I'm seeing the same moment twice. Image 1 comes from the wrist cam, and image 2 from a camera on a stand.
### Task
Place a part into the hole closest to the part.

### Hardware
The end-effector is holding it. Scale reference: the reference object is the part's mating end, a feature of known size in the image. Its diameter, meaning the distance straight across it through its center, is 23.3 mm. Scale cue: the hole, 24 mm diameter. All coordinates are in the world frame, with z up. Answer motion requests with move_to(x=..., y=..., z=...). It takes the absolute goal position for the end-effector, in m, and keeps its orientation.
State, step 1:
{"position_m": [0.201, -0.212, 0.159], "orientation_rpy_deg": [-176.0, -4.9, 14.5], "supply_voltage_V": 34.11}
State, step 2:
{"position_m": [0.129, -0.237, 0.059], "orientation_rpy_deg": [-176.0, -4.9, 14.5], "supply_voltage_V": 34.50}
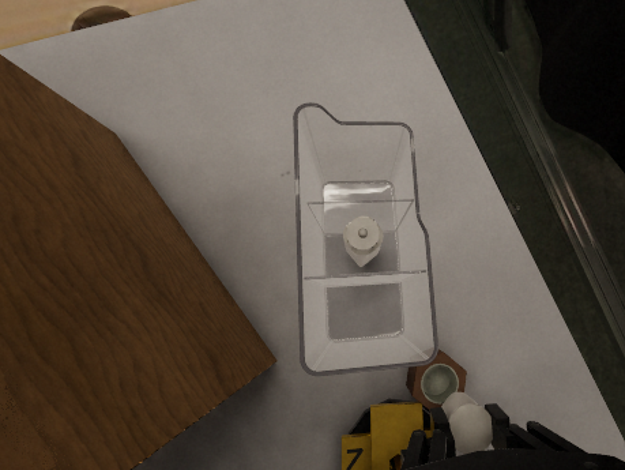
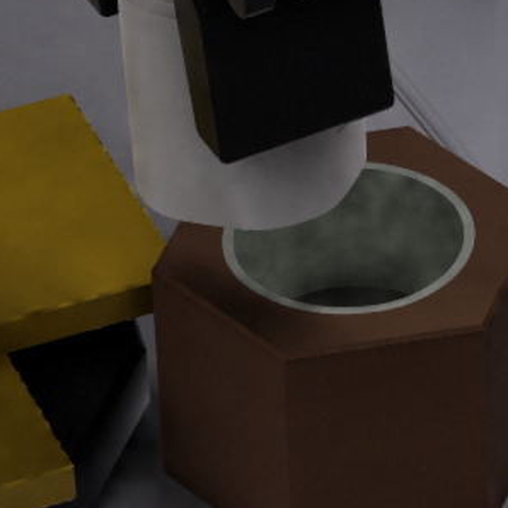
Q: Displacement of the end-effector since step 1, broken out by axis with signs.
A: [-0.072, -0.025, -0.100]
